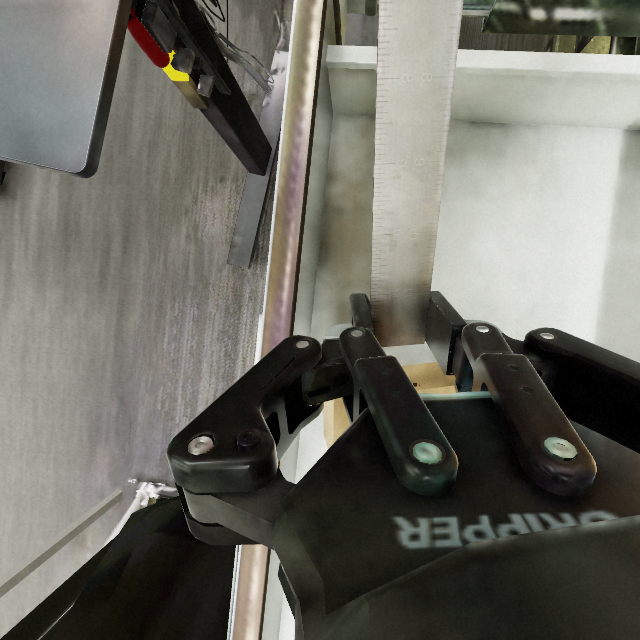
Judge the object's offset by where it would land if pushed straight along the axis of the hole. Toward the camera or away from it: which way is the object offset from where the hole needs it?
Toward

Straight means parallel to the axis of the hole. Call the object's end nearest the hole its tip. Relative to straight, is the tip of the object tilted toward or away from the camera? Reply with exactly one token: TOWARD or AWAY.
AWAY

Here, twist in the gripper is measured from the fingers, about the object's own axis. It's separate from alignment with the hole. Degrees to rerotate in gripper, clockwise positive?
+5°

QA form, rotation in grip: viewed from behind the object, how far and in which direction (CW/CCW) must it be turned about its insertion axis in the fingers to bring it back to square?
5° CW

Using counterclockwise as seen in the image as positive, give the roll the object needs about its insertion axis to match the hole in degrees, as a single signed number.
6

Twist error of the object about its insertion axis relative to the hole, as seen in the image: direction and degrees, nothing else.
clockwise 6°
